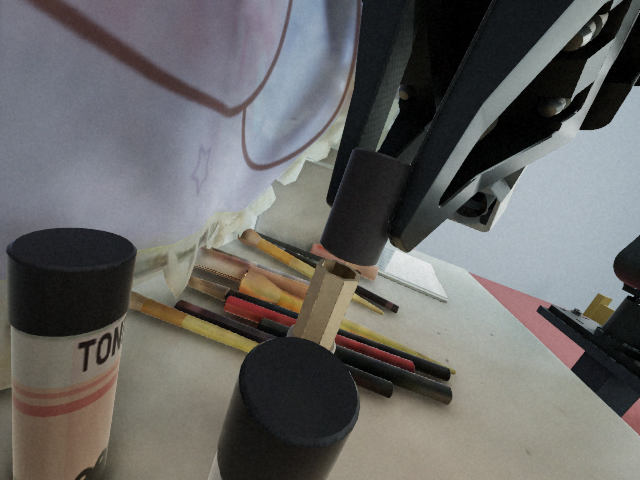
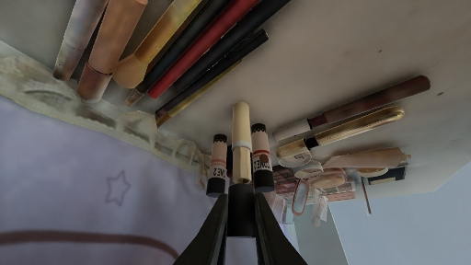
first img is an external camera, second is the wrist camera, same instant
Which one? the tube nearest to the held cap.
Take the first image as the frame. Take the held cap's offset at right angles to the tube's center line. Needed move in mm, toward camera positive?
1.8 mm
